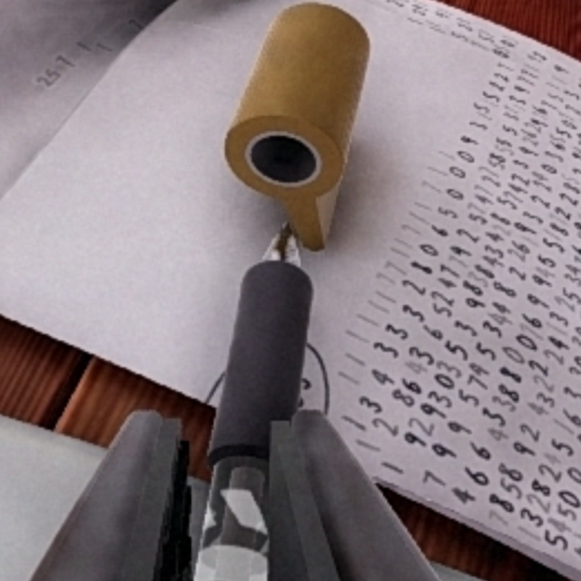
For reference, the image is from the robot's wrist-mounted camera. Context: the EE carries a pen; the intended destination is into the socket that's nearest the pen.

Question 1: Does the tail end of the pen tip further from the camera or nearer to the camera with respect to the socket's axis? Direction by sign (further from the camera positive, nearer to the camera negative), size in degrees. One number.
-8.4
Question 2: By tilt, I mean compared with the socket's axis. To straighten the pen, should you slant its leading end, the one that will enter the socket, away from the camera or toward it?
toward
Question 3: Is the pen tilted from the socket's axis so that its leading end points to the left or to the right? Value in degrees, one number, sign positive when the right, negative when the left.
-3.8
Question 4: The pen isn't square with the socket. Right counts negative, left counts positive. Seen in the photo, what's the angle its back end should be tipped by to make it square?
3.8°
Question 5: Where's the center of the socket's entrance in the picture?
(283, 159)
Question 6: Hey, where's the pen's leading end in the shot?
(287, 221)
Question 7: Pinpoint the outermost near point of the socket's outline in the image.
(289, 136)
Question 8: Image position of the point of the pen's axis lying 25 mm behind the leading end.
(271, 321)
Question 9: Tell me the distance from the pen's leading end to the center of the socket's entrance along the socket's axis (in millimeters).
16.1
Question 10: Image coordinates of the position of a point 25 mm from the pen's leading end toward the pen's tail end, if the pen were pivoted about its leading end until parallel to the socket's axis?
(257, 332)
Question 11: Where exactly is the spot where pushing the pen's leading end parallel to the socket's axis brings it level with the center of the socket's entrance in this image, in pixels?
(303, 163)
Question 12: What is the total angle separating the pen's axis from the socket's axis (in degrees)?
9.3
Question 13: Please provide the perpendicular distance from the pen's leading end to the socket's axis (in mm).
3.9
